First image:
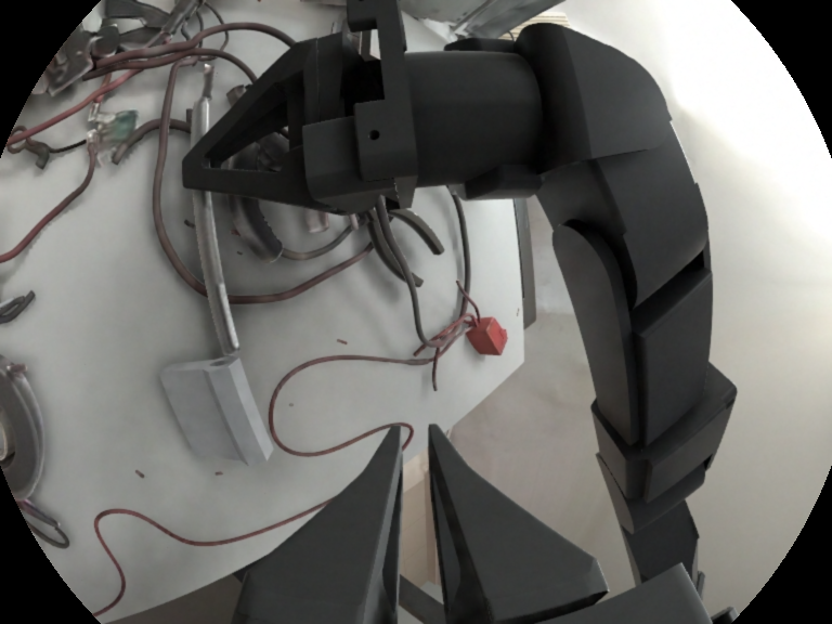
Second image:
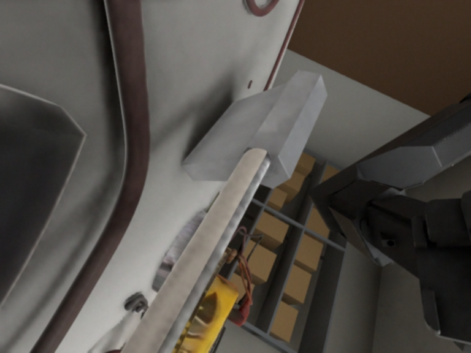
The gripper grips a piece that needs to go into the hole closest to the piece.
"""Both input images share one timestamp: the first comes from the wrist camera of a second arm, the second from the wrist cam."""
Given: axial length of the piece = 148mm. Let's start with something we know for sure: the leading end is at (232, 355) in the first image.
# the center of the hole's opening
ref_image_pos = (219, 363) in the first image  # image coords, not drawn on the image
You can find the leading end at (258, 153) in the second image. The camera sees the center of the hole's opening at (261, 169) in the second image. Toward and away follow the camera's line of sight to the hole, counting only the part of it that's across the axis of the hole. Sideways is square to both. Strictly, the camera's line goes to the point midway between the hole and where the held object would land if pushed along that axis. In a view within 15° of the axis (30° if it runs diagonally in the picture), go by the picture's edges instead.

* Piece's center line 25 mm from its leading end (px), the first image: (218, 304)
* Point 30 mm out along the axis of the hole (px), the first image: (202, 299)
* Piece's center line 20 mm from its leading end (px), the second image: (229, 203)
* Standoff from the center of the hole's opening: 0.7 mm
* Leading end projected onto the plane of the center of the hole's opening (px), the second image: (259, 152)
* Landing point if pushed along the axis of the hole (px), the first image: (232, 356)
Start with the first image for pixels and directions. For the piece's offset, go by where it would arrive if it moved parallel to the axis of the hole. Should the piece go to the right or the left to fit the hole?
It should go to the left.
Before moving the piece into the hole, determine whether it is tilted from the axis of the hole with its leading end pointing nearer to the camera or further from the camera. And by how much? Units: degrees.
0.7° further
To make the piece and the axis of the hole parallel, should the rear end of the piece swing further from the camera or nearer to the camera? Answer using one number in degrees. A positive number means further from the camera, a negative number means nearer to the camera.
0.7
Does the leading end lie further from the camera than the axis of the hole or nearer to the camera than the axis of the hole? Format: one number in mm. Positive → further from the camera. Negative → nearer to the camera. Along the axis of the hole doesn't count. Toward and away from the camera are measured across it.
3.8
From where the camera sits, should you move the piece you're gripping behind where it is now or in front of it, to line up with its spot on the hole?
In front
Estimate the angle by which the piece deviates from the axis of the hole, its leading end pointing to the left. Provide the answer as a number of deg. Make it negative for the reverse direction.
0.7
